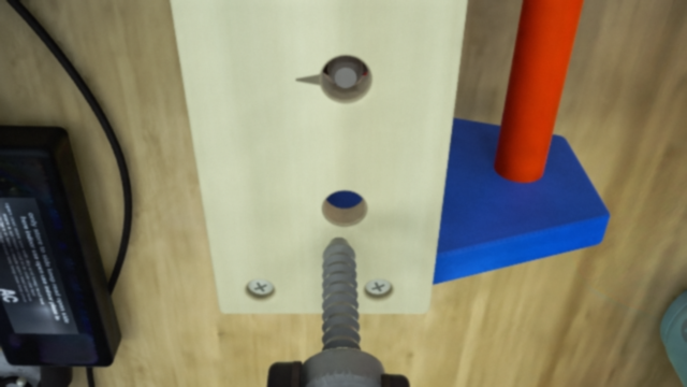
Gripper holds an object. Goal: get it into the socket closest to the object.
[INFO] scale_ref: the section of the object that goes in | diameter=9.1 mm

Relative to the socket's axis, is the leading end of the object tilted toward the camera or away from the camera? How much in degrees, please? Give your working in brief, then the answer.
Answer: Leading end at [338, 244]
30 mm back along its center line: [340, 332]
If it were straight, that would be at [338, 326]
The difference has a component of 5.9 px away from the camera
At about 2.87 px/mm, that's 5.9 / 2.87 = 2.1 mm
Its rear end leans asin(2.1 / 30) = 4° that way, so its leading end points toward the camera
So: 4° toward
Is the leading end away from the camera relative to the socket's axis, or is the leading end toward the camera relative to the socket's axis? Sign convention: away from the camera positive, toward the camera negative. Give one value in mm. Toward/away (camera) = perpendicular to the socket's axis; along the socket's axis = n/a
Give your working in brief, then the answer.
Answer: Leading end at [338, 244], socket at [344, 209]
Gap along the axis ≈ 10.2 mm
Pushed straight in, it lands at [338, 221]
Its miss has a component of 12.6 px away from the camera
Scale that way ≈ 2.74 px/mm
Offset = 12.6 / 2.74 = 4.6 mm
So: 4.6
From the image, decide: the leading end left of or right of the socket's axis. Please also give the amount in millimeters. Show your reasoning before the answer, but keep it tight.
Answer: Leading end at [338, 244], socket at [344, 209]
Gap along the axis ≈ 10.2 mm
Pushed straight in, it lands at [338, 221]
Its miss has a component of 6.0 px left
Scale that way ≈ 3.46 px/mm
Offset = 6.0 / 3.46 = 1.7 mm
So: 1.7 mm left
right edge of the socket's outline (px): [366, 209]
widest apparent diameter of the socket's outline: 42 px
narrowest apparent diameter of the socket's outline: 34 px
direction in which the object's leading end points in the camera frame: [-0.02, -0.64, 0.77]
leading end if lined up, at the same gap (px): [344, 231]
